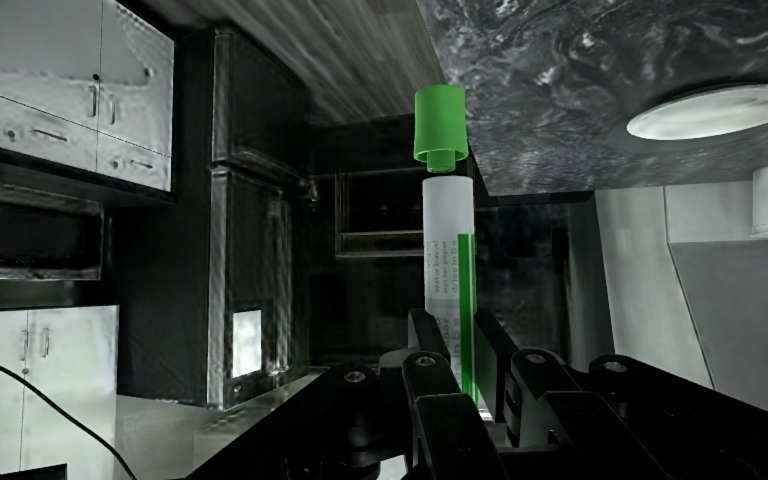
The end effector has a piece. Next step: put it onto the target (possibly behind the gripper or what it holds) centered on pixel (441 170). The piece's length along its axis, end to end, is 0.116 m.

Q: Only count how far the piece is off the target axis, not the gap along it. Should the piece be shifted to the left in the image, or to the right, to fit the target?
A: It should be shifted to the left.

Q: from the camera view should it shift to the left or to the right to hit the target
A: to the left

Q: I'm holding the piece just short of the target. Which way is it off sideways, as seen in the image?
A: Right.

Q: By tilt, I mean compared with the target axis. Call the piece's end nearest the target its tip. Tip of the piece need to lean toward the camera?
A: No

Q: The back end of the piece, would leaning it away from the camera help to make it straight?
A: No
